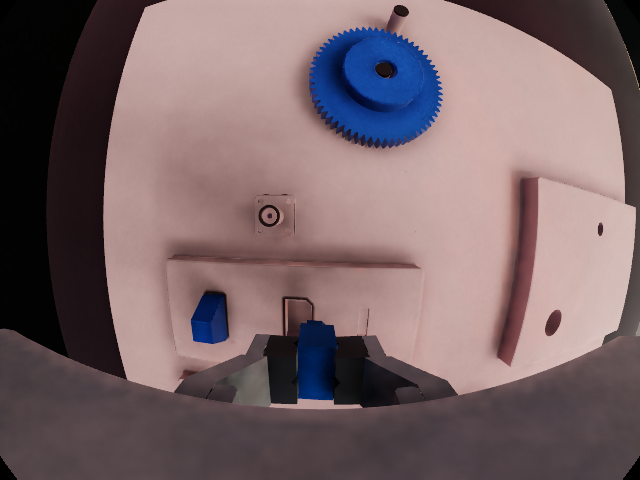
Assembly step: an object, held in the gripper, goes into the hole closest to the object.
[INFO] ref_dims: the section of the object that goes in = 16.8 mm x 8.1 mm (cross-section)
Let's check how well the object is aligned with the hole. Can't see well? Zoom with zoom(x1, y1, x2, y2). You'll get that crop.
zoom(230, 270, 370, 410)
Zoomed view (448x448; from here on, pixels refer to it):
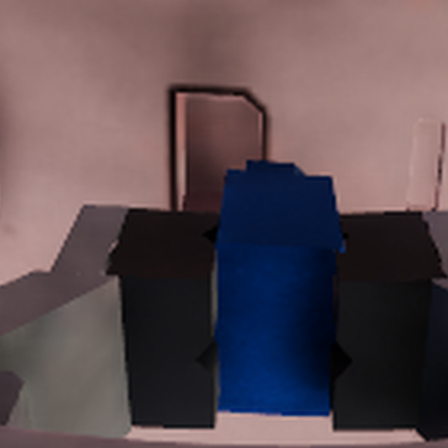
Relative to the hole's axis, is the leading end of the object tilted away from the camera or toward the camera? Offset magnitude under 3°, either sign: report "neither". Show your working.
If it were straight, the object would be seen about 27° from end-on
It's seen about 28° from end-on
Its rear end leans 28 - 27 = 1° away from the camera, so its leading end points toward the camera
Answer: neither
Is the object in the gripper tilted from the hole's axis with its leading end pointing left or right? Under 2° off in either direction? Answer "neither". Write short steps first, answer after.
Leading end at (274, 221)
20 mm back along its center line: (273, 308)
If it were straight, that would be at (275, 306)
The difference has a component of 1.6 px left
At about 9.7 px/mm, that's 1.6 / 9.7 = 0.2 mm
Its rear end leans asin(0.2 / 20) = 1° that way, so its leading end points right
Answer: neither
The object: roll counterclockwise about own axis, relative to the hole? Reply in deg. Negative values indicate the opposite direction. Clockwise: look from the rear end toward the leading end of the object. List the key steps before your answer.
Across its leading end, its midline runs from (243, 219) to (306, 223)
Matched to the hole, that would run from (243, 220) to (306, 222)
So it's rolled about 2° clockwise
Answer: -2
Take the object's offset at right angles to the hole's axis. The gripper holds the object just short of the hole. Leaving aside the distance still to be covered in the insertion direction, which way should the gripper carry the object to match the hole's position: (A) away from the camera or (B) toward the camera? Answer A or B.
B
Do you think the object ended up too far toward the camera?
No
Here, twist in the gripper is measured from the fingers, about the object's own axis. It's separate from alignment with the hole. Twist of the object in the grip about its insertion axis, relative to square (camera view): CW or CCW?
CW
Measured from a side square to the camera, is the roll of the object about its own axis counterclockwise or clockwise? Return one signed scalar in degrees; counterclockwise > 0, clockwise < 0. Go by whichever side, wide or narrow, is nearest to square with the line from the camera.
-3
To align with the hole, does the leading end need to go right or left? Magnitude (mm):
left, 7.8 mm
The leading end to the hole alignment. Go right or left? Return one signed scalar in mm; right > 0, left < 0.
-7.8
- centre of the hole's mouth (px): (218, 164)
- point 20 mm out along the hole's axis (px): (208, 232)
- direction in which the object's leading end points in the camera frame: [-0.01, -0.11, 0.99]
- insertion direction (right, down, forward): [-0.02, -0.10, 0.99]
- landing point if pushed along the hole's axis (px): (274, 187)
